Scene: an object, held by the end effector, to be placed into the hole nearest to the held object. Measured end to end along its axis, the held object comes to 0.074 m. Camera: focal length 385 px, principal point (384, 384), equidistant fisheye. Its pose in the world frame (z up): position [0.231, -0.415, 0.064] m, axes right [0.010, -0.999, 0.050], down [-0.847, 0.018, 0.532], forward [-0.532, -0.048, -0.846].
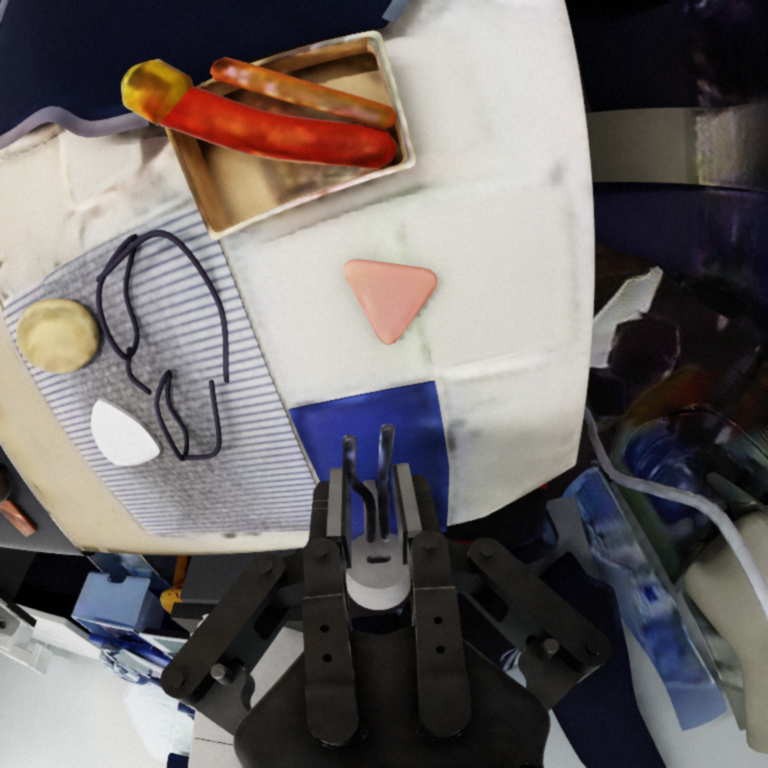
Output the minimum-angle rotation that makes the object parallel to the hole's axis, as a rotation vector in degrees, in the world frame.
[0, 0, 0]
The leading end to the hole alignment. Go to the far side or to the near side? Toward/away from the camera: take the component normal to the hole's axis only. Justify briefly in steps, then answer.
Leading end at (378, 540), hole at (378, 558)
Gap along the axis ≈ 13.0 mm
Pushed straight in, it lands at (378, 554)
Its miss has a component of 4.8 px to the far side
Scale that way ≈ 1.56 px/mm
Offset = 4.8 / 1.56 = 3.1 mm
Answer: near side
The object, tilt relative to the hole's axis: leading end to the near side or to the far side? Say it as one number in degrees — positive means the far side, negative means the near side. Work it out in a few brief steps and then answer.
If it were straight, the object would be seen about 35° from end-on
It's seen about 35° from end-on
Its tail end leans 35 - 35 = 0°
Answer: 0
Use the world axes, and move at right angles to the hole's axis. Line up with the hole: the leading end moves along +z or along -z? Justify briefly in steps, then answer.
Move right ≈ 0.1 mm, along [0.00, -1.00, 0.04]
Move to the far side ≈ -3.1 mm, along [0.00, -0.04, -1.00]
z: 0.1 × 0.04 + -3.1 × -1.0 = 3.1 mm
Answer: +z
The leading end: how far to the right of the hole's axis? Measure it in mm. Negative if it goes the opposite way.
-0.1
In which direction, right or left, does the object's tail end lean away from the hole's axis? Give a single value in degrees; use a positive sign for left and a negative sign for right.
0
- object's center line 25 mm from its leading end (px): (377, 509)
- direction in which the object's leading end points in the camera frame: [0.00, 0.85, 0.53]
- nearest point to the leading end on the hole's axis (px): (378, 545)
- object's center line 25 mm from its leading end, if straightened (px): (378, 510)
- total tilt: 1 deg
